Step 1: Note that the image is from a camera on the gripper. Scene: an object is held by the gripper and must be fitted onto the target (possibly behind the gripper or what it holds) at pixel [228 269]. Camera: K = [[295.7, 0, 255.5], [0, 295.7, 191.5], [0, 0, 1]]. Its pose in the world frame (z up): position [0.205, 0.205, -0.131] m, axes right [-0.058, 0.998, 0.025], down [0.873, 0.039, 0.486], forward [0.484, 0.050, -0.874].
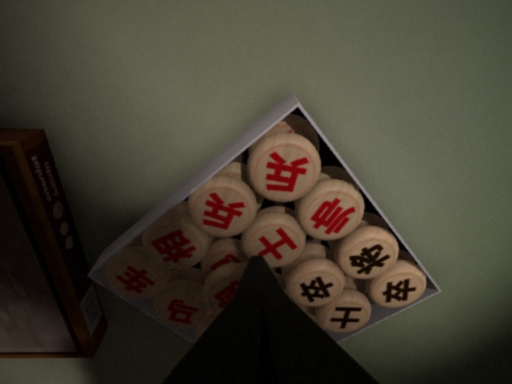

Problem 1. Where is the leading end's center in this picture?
(236, 285)

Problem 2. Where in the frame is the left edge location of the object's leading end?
(206, 283)

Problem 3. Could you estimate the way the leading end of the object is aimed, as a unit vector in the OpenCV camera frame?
[-0.01, -0.38, 0.93]

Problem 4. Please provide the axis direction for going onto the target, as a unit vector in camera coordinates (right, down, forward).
[-0.02, -0.49, 0.87]

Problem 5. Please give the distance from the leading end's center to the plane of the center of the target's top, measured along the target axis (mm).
9 mm

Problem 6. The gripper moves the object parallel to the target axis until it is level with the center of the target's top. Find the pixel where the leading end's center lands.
(236, 270)

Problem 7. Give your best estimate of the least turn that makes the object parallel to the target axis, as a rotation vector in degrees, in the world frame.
[-1, 7, 0]

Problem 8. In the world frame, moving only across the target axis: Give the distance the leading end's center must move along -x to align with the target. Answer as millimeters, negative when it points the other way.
0

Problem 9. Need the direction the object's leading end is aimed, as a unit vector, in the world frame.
[0.12, 0.02, -0.99]

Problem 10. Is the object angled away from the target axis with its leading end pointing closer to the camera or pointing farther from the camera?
farther

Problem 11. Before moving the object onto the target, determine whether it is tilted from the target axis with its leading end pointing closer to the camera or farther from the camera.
farther

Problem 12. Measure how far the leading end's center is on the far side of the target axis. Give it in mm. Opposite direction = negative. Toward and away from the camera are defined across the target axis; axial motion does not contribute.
0

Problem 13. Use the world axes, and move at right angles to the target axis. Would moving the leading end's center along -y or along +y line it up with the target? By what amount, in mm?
-y, 4 mm

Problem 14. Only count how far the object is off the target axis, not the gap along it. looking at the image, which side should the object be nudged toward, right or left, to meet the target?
left

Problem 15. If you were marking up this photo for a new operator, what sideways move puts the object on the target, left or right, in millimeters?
Left, 4 mm
